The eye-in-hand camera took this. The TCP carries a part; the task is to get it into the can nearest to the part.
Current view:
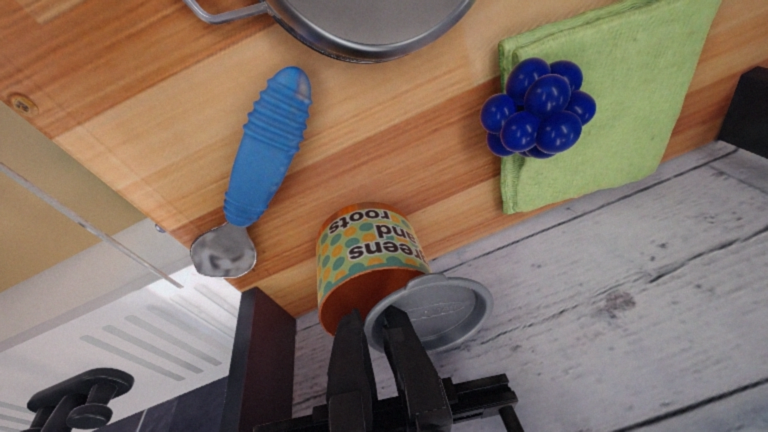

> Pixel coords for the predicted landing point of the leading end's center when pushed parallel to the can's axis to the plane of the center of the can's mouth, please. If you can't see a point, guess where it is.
[422, 302]

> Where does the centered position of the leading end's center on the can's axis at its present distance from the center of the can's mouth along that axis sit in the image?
[383, 319]

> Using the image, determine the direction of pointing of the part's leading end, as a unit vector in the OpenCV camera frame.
[-0.17, -0.63, 0.76]

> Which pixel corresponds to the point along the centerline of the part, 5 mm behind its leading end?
[428, 320]

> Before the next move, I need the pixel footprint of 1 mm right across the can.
2.0

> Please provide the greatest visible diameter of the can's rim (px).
119 px

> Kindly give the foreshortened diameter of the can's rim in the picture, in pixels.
69 px

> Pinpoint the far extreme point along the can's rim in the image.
[392, 339]

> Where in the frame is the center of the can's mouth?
[381, 309]

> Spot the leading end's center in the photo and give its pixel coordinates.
[425, 311]

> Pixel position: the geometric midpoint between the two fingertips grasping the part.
[373, 322]

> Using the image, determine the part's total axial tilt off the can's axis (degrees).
2°
